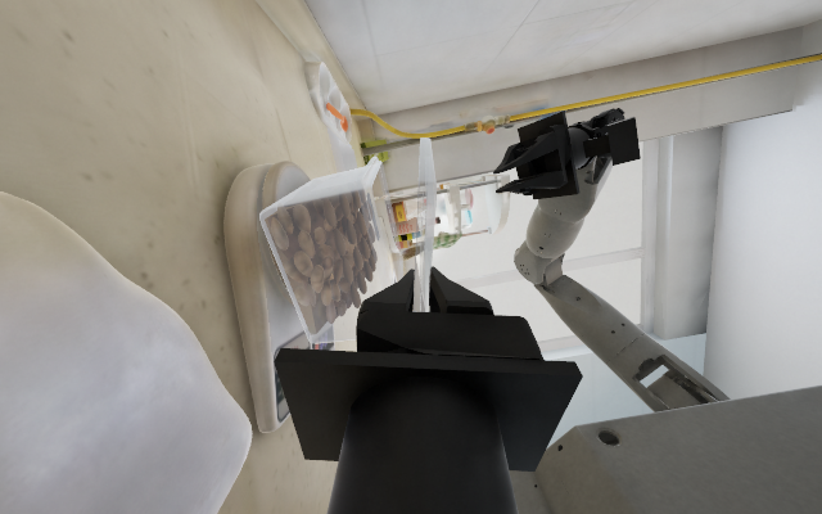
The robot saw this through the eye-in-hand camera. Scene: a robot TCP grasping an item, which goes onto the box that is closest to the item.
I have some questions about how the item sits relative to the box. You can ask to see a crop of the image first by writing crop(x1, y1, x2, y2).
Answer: crop(200, 110, 570, 480)
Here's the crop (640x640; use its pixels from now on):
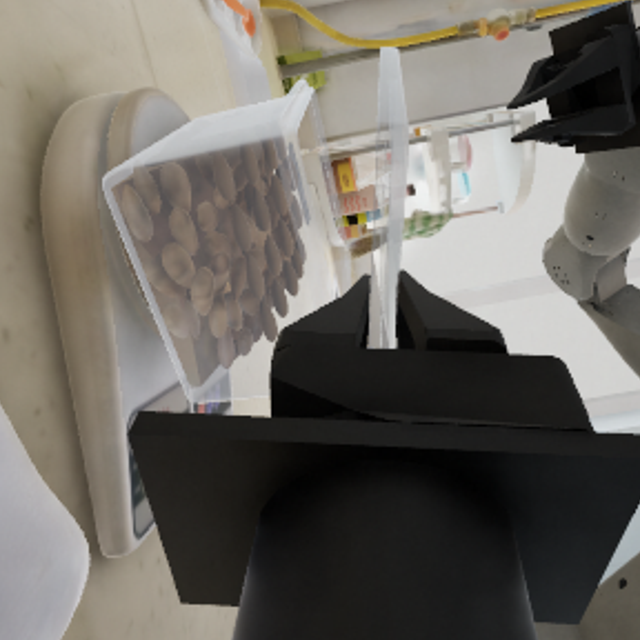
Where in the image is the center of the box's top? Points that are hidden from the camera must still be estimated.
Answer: (331, 215)
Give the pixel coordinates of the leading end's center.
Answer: (374, 203)
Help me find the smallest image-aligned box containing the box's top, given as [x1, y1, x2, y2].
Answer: [292, 84, 356, 401]
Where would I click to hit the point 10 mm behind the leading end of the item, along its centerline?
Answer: (393, 204)
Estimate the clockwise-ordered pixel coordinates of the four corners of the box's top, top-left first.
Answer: (313, 84), (349, 255), (356, 401), (292, 129)
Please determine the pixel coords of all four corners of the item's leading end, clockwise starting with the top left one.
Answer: (380, 43), (373, 233), (365, 417), (376, 132)
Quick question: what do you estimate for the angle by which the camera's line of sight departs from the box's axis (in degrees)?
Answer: 85°
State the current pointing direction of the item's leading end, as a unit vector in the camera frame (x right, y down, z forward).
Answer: [-1.00, -0.04, 0.02]
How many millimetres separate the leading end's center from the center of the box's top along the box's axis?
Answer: 24 mm
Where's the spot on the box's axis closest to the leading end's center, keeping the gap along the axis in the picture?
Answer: (374, 207)
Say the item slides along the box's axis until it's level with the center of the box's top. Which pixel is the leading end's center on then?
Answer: (328, 212)
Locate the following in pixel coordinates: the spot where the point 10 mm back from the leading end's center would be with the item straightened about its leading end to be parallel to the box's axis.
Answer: (393, 199)
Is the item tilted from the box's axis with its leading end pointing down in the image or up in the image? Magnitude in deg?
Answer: Up, 13°
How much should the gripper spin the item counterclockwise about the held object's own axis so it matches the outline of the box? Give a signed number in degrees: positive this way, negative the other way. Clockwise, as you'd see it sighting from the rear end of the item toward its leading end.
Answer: -7
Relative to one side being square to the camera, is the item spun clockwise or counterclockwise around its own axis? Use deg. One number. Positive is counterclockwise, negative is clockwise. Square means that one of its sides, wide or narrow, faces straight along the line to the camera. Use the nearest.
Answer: 26
